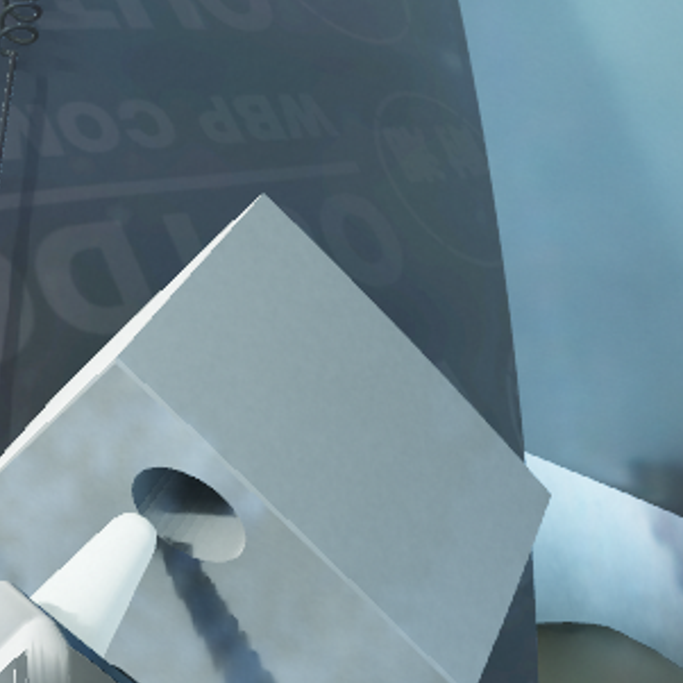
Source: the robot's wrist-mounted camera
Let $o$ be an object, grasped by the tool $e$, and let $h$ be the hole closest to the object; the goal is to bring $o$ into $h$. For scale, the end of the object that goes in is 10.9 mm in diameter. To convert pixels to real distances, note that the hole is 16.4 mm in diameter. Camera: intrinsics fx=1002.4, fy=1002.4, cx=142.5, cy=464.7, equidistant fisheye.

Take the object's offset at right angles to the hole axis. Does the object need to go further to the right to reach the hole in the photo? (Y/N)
Y
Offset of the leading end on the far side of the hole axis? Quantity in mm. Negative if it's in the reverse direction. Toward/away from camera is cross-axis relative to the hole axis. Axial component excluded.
3.9
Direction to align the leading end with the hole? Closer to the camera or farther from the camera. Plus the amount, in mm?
Closer, 3.9 mm
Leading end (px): [141, 523]
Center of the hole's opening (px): [187, 516]
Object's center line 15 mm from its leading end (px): [79, 609]
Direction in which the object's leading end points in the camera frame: [0.50, -0.66, 0.56]
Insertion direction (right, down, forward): [0.51, -0.66, 0.56]
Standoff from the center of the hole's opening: 2.5 mm
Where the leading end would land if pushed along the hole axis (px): [151, 510]
